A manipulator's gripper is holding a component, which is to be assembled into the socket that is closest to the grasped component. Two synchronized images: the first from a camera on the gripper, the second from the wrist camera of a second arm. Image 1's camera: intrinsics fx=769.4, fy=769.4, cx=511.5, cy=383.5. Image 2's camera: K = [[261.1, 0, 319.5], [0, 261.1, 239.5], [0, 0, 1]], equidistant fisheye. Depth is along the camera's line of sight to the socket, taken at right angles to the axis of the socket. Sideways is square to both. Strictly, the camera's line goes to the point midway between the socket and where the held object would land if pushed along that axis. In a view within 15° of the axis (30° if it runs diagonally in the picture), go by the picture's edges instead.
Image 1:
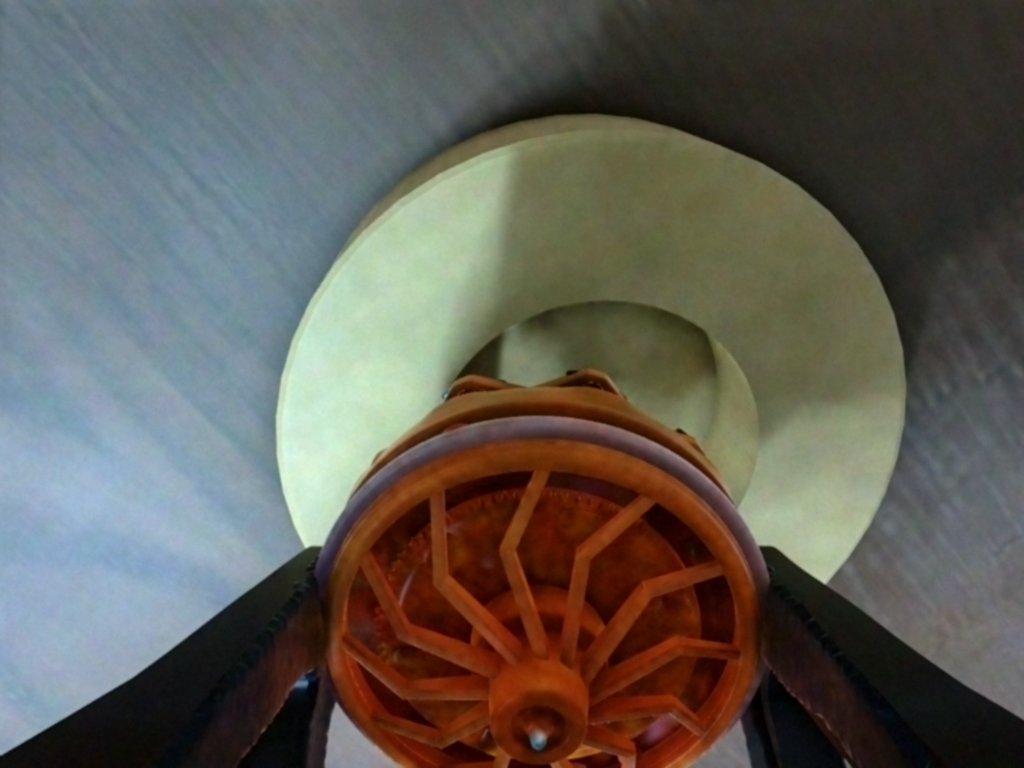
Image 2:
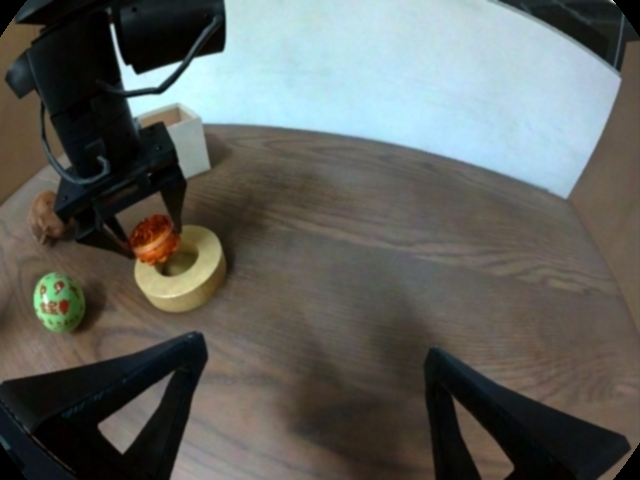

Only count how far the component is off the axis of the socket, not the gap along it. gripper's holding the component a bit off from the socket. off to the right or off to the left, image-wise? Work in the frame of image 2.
to the left

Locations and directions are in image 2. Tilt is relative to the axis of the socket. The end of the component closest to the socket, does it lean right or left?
It leans right.

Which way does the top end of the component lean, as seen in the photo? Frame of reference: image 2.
Left

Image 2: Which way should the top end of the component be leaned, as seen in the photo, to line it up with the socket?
Right
